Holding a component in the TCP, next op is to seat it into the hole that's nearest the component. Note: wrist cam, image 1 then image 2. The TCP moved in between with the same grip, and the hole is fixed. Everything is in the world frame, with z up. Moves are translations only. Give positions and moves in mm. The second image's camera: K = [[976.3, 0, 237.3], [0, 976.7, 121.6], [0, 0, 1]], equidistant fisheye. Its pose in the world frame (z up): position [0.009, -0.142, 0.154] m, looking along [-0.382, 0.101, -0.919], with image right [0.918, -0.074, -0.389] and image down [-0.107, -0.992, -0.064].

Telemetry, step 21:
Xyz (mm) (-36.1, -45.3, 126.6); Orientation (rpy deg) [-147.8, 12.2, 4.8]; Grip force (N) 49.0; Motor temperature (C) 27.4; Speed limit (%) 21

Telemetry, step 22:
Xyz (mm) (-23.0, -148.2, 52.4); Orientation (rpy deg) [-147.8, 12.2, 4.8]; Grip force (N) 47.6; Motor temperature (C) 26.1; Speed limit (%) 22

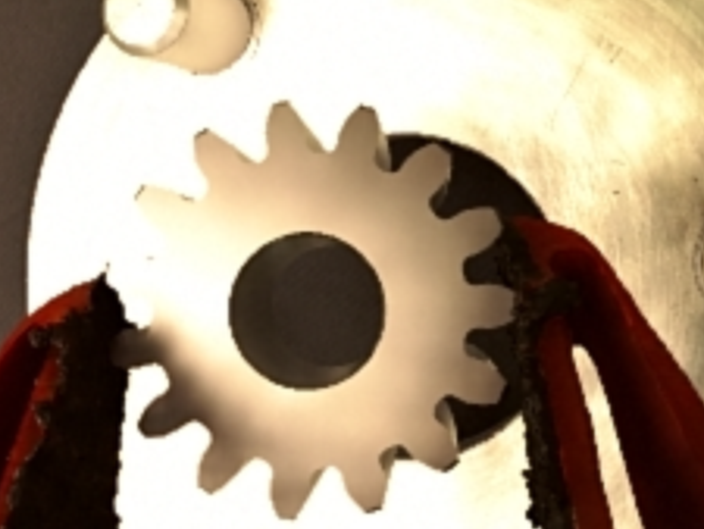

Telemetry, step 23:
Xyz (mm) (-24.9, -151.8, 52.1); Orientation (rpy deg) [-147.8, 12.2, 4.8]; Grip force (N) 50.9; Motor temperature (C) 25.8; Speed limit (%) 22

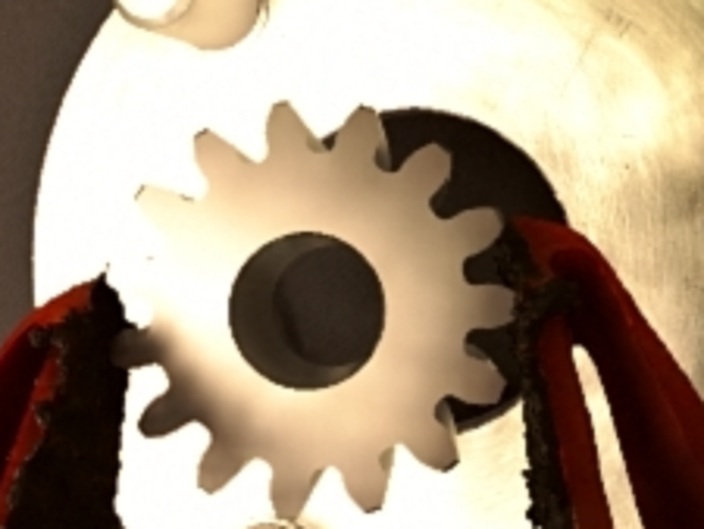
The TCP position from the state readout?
(-24.9, -151.8, 52.1)
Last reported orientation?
[-147.8, 12.2, 4.8]
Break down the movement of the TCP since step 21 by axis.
(11.2, -106.5, -74.5)
